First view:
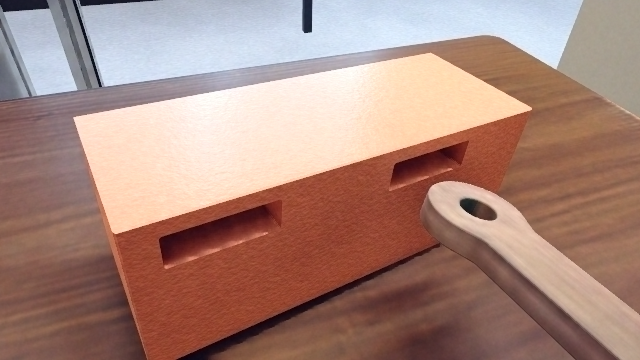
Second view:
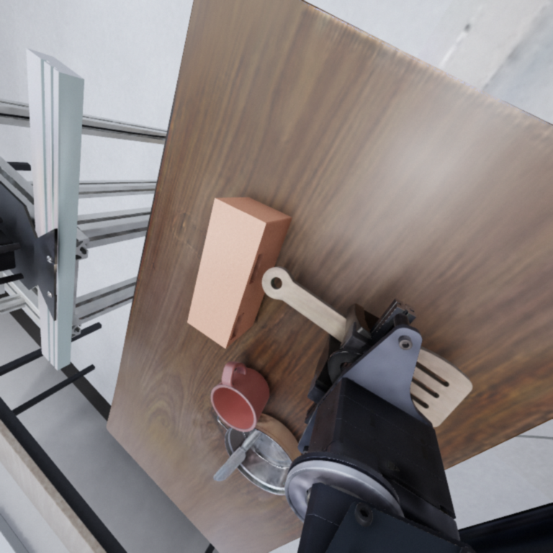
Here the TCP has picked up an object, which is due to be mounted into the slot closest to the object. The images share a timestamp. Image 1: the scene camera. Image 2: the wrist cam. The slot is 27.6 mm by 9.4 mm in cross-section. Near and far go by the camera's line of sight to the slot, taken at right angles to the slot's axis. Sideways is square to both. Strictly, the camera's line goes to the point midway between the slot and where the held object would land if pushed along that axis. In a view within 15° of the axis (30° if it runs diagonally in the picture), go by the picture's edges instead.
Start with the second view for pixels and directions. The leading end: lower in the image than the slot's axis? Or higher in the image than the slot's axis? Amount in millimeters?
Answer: 0.2 mm lower
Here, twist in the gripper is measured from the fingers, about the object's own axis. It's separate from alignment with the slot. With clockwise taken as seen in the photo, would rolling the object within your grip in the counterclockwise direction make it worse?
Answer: No
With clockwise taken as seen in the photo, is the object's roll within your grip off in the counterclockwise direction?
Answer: No
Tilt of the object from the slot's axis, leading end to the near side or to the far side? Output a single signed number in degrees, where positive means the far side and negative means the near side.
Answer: 0
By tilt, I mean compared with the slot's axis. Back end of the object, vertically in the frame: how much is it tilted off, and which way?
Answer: 6°, down
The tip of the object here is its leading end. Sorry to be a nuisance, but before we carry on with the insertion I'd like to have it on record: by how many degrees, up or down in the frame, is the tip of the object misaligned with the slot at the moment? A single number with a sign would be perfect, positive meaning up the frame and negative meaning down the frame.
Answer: +6°
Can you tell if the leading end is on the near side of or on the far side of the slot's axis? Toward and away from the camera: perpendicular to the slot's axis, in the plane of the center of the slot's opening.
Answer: far side
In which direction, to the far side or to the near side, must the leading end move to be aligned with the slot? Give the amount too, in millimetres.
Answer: 3.9 mm to the near side
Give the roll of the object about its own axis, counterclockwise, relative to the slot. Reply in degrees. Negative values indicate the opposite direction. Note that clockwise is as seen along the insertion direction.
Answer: -11
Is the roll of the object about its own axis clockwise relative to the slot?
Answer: yes
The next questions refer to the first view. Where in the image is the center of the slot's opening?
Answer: x=430, y=165
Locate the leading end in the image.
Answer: x=440, y=191
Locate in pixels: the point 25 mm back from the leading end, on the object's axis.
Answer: x=509, y=251
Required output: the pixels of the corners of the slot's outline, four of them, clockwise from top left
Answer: x=394, y=163, x=469, y=139, x=460, y=166, x=388, y=191
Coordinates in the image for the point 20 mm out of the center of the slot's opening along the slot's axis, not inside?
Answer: x=484, y=207
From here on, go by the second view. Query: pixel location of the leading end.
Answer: x=265, y=274
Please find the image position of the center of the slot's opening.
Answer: x=256, y=268
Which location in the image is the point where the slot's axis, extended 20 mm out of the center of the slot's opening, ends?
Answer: x=277, y=280
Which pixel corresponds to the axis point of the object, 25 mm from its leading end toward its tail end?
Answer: x=290, y=291
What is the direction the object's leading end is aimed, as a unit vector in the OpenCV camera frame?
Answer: [-0.79, -0.54, 0.29]
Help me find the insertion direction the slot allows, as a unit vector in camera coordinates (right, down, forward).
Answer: [-0.84, -0.46, 0.28]
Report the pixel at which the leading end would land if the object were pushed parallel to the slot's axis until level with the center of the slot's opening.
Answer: x=257, y=269
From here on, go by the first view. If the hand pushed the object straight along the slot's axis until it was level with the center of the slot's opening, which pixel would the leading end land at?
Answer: x=422, y=176
